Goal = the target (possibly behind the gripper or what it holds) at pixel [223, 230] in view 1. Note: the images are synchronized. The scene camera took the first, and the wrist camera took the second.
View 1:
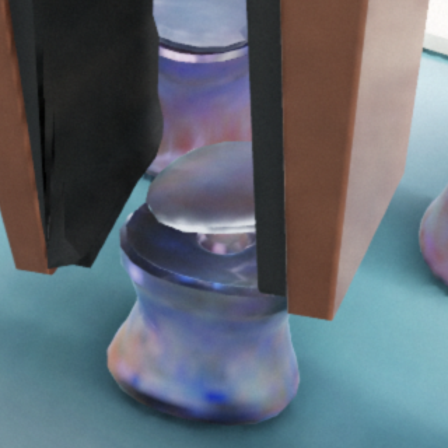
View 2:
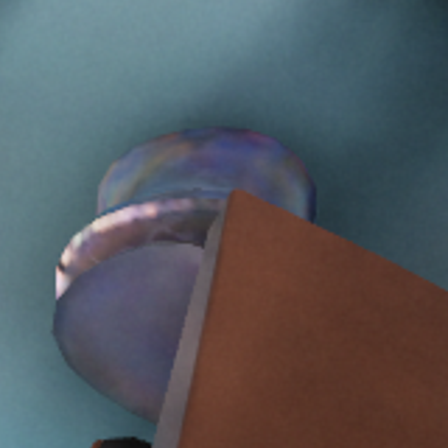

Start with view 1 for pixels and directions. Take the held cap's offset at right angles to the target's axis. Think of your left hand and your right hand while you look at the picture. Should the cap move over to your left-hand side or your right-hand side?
It should move over to the left-hand side.
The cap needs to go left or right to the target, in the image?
Left
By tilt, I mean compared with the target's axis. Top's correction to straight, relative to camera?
4.7° toward the camera.
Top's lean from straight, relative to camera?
4.7° away from the camera.
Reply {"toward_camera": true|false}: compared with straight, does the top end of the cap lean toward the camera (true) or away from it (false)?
{"toward_camera": false}
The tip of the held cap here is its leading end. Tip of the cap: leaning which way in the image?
Right
